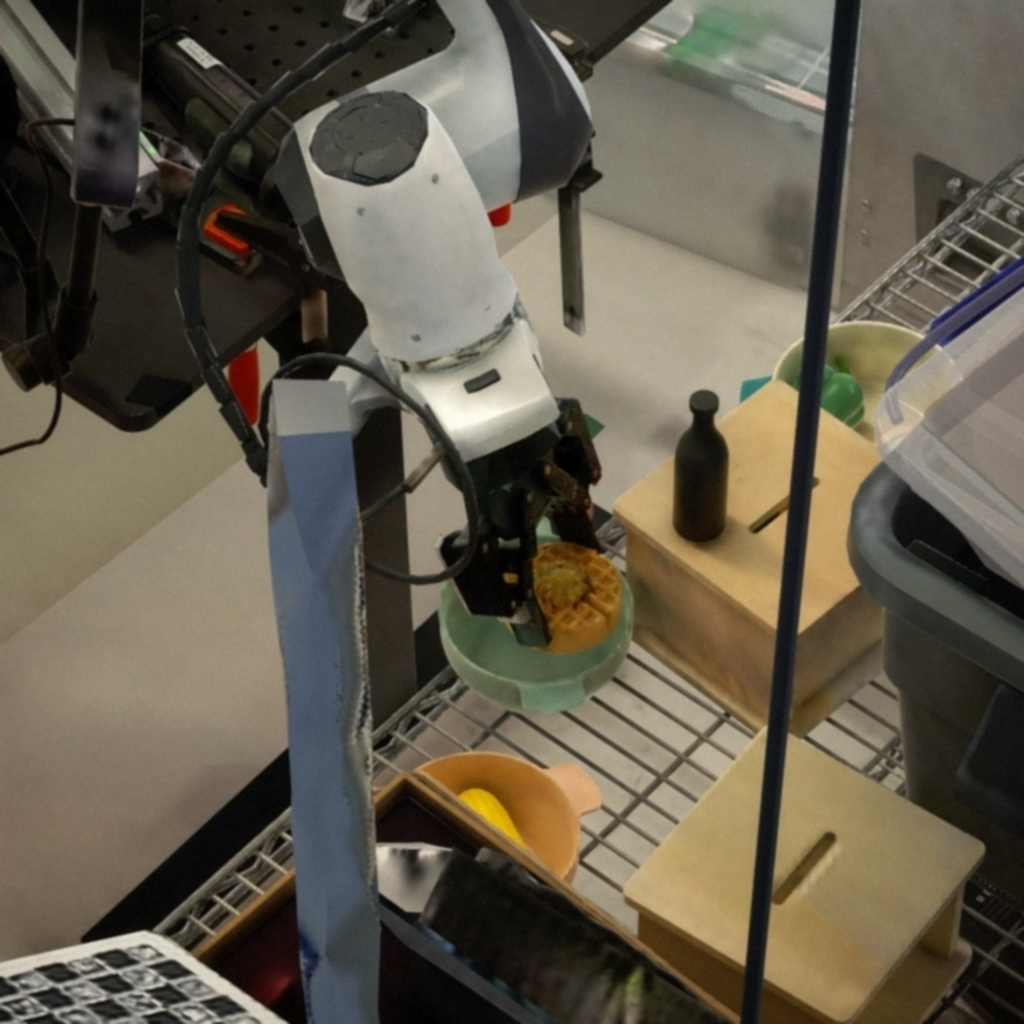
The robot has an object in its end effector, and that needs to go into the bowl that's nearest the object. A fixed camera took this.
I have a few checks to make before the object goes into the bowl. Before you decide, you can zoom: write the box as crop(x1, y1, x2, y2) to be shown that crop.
crop(390, 420, 790, 820)
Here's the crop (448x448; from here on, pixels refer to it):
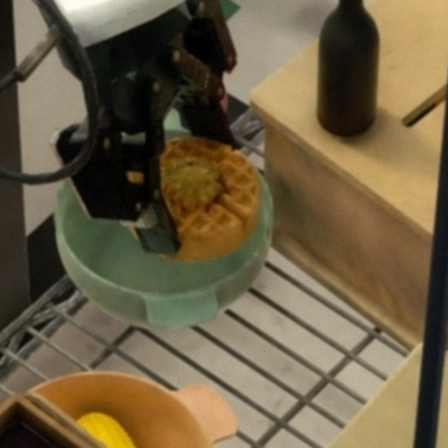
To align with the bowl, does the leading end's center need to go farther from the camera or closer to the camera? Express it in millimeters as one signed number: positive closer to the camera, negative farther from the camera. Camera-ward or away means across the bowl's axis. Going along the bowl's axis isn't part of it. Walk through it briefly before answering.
Leading end at (192, 211), bowl at (163, 211)
Gap along the axis ≈ 1.9 mm
Pushed straight in, it lands at (192, 214)
Its miss has a component of 2.7 px closer to the camera
Scale that way ≈ 1.41 px/mm
Offset = 2.7 / 1.41 = 1.9 mm
Final answer: -1.9
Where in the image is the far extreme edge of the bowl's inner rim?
(164, 131)
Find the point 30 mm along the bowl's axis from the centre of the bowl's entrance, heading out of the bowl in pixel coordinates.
(163, 175)
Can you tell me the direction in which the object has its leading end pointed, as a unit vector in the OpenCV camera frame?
[-0.01, 0.66, 0.75]
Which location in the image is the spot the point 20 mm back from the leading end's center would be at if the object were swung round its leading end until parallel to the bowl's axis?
(192, 187)
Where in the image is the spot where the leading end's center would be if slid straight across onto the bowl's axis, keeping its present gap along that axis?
(163, 208)
